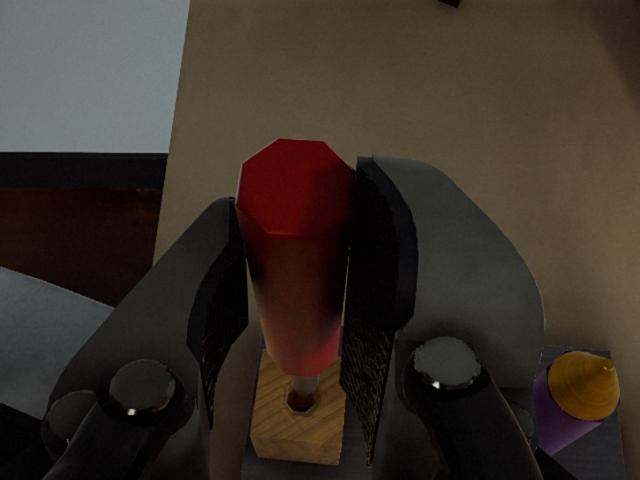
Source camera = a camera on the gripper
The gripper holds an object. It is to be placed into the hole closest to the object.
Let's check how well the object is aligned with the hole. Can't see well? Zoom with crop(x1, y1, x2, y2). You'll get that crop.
crop(250, 330, 360, 440)
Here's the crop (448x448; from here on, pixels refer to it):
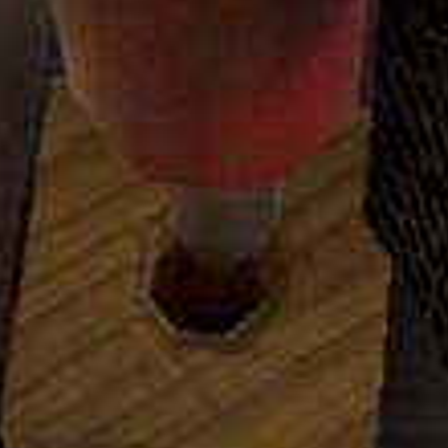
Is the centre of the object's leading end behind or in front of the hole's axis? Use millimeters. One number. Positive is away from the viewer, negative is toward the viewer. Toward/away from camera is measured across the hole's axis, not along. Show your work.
Leading end at [226, 209], hole at [206, 265]
Gap along the axis ≈ 14.9 mm
Pushed straight in, it lands at [227, 264]
Its miss has a component of 0.1 px away from the viewer
Scale that way ≈ 12.04 px/mm
Offset = 0.1 / 12.04 = 0.0 mm
=> 0.0
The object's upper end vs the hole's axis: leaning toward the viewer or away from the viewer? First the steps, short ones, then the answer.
If it were straight, the object would be seen about 17° from end-on
It's seen about 14° from end-on
Its upper end leans 17 - 14 = 3° toward the viewer, so its leading end points away from the viewer
=> toward
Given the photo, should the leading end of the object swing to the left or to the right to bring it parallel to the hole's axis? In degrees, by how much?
0 degrees
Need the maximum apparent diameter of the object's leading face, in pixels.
110 px
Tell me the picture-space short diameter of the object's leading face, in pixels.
108 px
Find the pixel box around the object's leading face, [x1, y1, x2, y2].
[171, 156, 280, 264]
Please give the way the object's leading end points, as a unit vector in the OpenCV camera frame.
[-0.01, 0.44, 0.90]
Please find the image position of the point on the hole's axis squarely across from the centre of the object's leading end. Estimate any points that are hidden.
[203, 211]
